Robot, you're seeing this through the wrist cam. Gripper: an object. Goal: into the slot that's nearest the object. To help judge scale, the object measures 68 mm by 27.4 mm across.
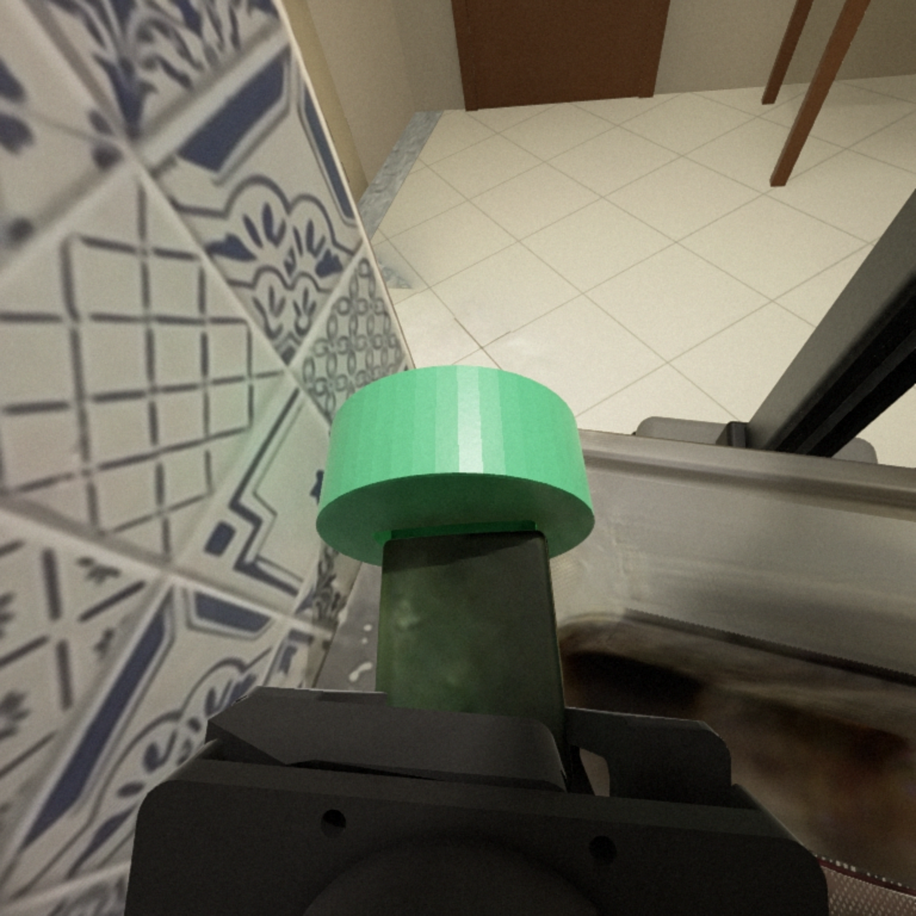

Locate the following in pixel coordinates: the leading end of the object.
(465, 539)
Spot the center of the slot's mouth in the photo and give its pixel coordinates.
(455, 537)
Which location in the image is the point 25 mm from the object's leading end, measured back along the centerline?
(467, 600)
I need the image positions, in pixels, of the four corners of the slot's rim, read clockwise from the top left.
(366, 531), (536, 517), (537, 543), (389, 554)
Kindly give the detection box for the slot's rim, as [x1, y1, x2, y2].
[366, 517, 537, 554]
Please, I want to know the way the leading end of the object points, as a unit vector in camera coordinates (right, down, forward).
[-0.02, -0.90, 0.44]
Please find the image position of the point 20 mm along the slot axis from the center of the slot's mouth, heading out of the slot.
(456, 581)
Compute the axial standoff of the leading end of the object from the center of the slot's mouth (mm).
5
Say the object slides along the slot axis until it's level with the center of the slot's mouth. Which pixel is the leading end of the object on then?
(465, 529)
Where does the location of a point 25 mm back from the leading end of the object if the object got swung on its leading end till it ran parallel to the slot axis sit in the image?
(466, 599)
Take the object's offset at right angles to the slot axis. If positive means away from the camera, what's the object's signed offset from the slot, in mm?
-11 mm
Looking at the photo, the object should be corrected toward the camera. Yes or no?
No
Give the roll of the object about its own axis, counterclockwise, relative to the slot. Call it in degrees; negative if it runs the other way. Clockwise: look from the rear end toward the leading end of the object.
-1
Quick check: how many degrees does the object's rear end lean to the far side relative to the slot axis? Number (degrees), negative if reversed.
4
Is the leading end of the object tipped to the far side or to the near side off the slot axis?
near side
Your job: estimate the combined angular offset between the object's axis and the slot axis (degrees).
4
